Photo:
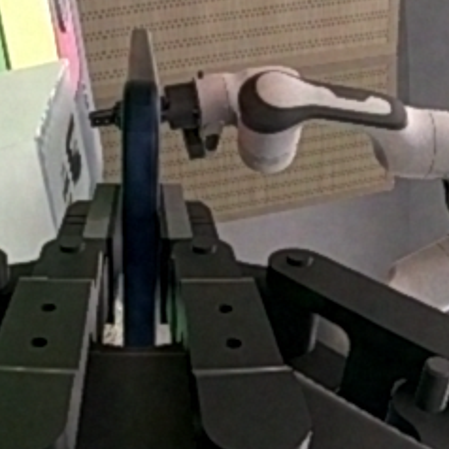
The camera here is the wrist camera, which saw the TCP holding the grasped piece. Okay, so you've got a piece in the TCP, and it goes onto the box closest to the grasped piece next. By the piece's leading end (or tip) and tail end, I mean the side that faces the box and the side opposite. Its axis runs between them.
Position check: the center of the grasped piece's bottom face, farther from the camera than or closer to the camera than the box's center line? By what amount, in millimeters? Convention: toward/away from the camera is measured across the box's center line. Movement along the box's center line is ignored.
Hard to tell from this view: probably between 26.0 mm closer and 1.0 mm farther. I'd look again from closer, or from another side.
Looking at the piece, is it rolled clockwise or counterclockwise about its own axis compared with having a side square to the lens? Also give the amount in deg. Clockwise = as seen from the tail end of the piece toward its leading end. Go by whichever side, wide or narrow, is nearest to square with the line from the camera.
Counterclockwise, 18°
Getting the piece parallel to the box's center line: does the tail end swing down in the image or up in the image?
Up
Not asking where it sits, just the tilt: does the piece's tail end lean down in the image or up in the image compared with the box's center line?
Down
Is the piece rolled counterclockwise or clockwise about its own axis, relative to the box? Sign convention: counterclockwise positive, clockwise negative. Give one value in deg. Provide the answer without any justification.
-2
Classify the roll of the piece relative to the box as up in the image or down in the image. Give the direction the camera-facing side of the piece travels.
Up
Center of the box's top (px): [71, 164]
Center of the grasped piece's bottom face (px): [127, 155]
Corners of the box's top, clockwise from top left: [67, 56], [90, 179], [81, 327], [36, 135]
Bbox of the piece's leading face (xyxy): [121, 26, 131, 391]
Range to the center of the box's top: 23.1 cm
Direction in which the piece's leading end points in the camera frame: [-1.00, -0.01, -0.02]
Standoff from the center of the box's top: 22.5 mm
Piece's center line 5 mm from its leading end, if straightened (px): [140, 153]
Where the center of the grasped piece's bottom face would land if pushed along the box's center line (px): [70, 164]
